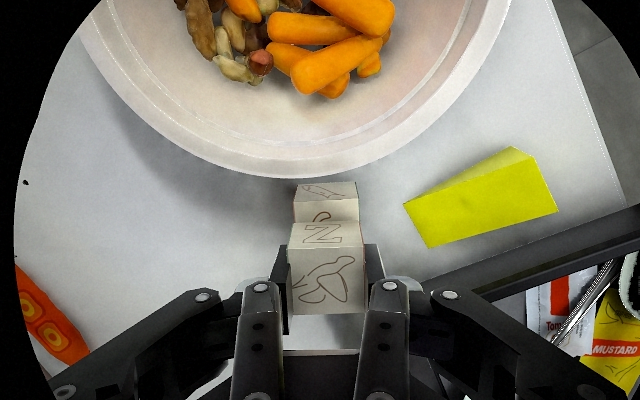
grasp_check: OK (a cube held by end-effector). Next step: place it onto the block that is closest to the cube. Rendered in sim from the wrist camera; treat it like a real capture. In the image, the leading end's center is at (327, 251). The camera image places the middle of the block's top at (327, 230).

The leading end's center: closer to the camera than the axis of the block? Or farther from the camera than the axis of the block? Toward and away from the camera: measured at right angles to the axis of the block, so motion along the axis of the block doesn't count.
farther
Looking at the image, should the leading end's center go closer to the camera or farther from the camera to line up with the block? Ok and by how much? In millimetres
9.2 mm closer
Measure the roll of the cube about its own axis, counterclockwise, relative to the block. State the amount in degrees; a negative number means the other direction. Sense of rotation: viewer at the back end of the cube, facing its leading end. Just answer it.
-1
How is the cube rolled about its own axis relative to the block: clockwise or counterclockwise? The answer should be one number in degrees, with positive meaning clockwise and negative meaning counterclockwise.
1
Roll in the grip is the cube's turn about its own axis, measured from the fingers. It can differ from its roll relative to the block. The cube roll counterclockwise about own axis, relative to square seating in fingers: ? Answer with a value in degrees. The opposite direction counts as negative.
1
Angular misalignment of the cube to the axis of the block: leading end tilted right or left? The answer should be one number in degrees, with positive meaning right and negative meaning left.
0
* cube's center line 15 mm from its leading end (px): (327, 265)
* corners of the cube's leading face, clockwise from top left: (292, 222), (359, 219), (361, 278), (297, 281)
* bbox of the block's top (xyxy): [291, 197, 362, 261]
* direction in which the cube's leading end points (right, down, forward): [0.02, -0.30, 0.95]
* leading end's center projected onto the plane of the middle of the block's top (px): (327, 248)
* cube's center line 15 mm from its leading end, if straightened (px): (327, 265)
